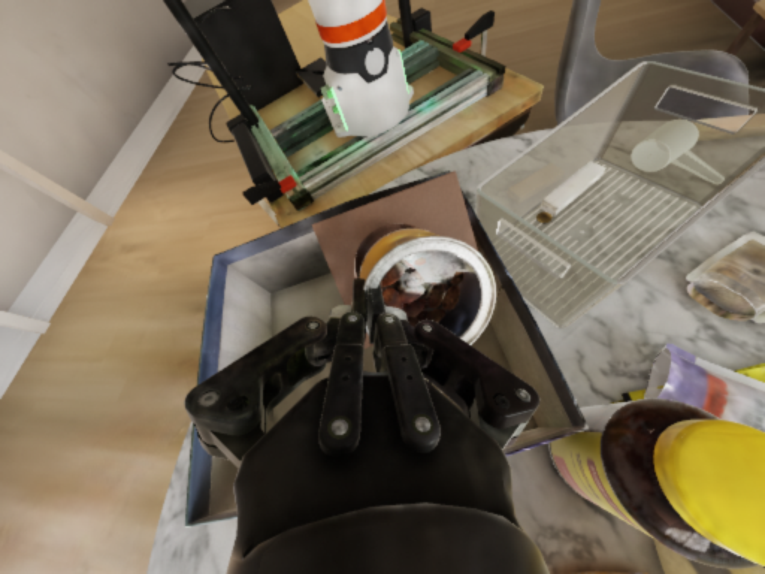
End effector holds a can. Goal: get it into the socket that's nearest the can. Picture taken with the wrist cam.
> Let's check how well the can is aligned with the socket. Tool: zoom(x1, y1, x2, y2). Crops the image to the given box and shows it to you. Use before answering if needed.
zoom(330, 150, 520, 340)
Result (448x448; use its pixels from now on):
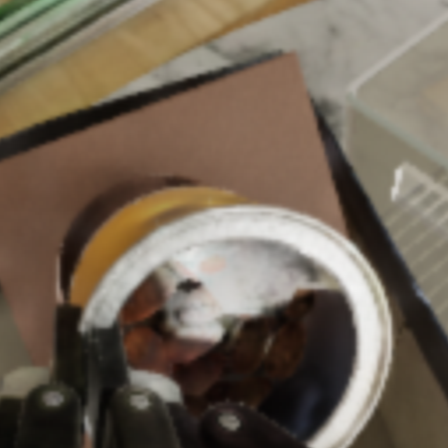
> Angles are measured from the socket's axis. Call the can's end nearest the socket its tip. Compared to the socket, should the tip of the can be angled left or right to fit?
Right.
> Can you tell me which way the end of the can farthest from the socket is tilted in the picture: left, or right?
Right
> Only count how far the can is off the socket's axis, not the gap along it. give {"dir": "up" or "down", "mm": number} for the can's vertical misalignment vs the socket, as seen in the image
{"dir": "down", "mm": 3.8}
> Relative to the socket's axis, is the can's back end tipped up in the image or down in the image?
down
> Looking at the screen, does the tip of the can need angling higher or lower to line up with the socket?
Lower
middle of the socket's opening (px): (161, 280)
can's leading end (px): (187, 305)
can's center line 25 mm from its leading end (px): (206, 328)
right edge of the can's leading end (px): (301, 301)
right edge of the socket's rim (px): (266, 280)
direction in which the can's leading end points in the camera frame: [-0.14, -0.31, 0.94]
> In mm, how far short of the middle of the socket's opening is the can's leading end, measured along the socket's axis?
Unclear when looking along the axis: roughly 30 to 57 mm. A look from the side would settle it.
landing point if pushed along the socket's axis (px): (174, 290)
